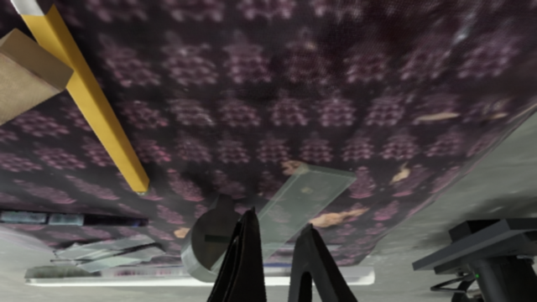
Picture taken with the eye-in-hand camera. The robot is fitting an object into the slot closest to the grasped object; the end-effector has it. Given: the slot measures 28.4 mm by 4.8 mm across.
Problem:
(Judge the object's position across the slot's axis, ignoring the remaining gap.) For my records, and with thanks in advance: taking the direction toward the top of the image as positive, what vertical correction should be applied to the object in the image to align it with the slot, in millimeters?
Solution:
+23.7 mm
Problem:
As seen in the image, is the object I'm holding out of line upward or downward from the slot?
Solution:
downward
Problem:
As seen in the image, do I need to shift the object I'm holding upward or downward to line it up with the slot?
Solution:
upward
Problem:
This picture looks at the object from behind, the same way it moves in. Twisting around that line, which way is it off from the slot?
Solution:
Counterclockwise.
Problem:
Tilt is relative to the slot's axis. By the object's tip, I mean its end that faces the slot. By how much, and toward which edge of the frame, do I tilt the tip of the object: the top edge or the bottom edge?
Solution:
10.6° toward the top edge
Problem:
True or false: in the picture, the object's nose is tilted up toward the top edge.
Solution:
False
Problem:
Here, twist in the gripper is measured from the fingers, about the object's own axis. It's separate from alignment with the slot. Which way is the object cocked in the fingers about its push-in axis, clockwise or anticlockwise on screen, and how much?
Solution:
anticlockwise, 11.5°
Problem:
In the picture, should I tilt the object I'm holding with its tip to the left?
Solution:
No
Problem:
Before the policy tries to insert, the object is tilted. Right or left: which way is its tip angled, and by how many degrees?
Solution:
Left, 1.9 degrees
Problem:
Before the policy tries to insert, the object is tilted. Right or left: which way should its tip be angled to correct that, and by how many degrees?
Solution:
Right, 1.9 degrees
